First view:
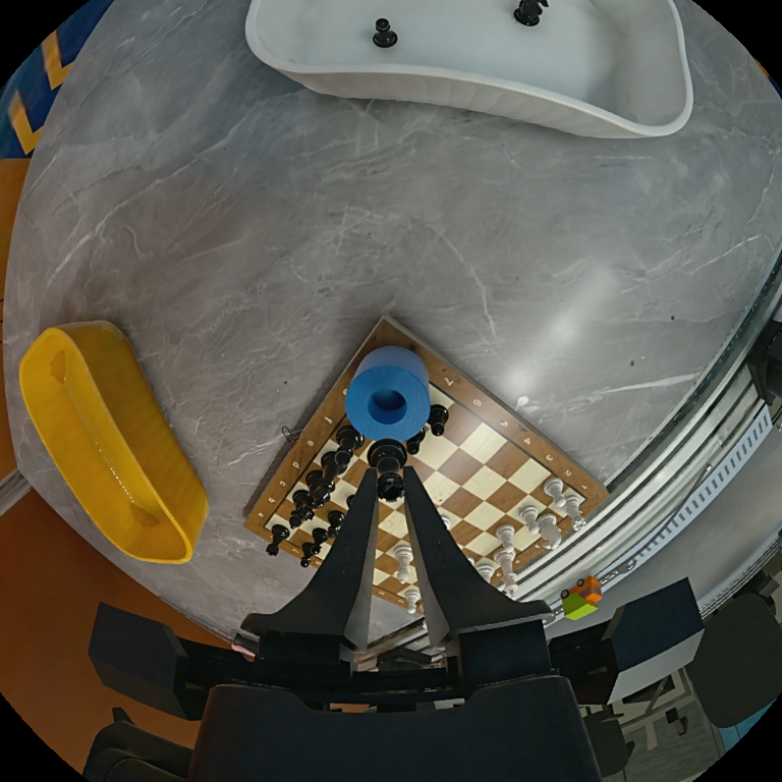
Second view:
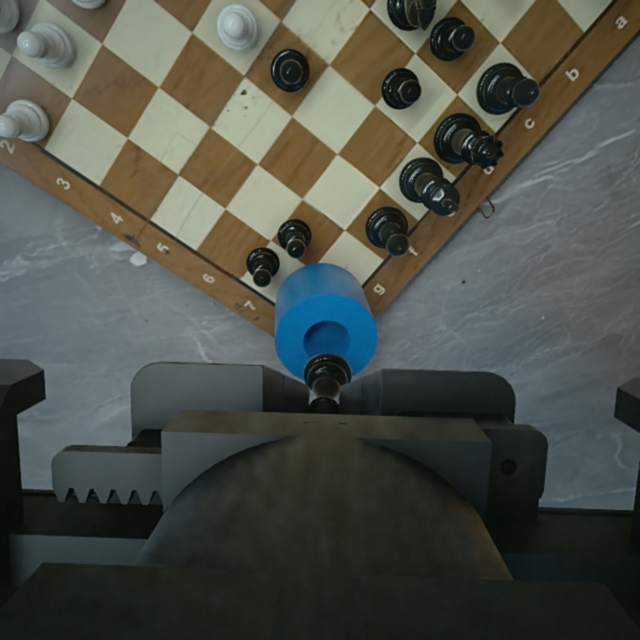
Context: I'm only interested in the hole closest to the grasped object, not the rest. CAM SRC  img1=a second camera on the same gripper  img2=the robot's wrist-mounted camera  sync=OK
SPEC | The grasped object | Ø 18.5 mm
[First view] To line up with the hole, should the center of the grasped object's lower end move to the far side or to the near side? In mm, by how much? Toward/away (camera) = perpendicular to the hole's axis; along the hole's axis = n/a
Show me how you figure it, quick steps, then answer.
The first view: leading end at (387, 454), hole at (387, 407)
The second view: leading end at (327, 372), hole at (326, 341)
Let g be the gap along the axis, d the offset away from the first view's camera, and s the offset to the right in the first view
s ≈ 4.1 mm
In the first view it looks 21.3 mm out along the axis: 0.45 g + 0.89 d - 0.02 s = 21.3
In the second view it looks 11.5 mm out along the axis: 0.5 g - 0.81 d - 0.32 s = 11.5
Solving: g = 35.5 mm, d = 6.1 mm
Final answer: Near side, 6.1 mm

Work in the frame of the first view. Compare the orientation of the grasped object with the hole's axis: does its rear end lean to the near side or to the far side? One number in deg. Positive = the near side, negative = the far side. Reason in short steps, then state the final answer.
Leading end at (387, 454)
20 mm back along its center line: (389, 480)
If it were straight, that would be at (382, 481)
The difference has a component of 2.6 px to the near side
At about 1.9 px/mm, that's 2.6 / 1.9 = 1.4 mm
Its rear end leans asin(1.4 / 20) = 4° that way, so its leading end points to the far side
Final answer: +4

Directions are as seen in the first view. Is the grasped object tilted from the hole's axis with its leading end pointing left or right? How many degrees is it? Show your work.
Leading end at (387, 454)
20 mm back along its center line: (389, 480)
If it were straight, that would be at (382, 481)
The difference has a component of 6.6 px right
At about 2.47 px/mm, that's 6.6 / 2.47 = 2.7 mm
Its rear end leans asin(2.7 / 20) = 8° that way, so its leading end points left
Final answer: Left, 8°

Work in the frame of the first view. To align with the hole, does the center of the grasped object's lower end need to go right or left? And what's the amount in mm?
Left, 4.1 mm
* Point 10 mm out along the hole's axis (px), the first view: (385, 415)
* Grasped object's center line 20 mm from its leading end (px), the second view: (324, 405)
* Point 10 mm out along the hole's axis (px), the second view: (328, 353)
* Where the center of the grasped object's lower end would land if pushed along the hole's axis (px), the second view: (320, 328)
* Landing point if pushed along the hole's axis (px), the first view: (392, 418)
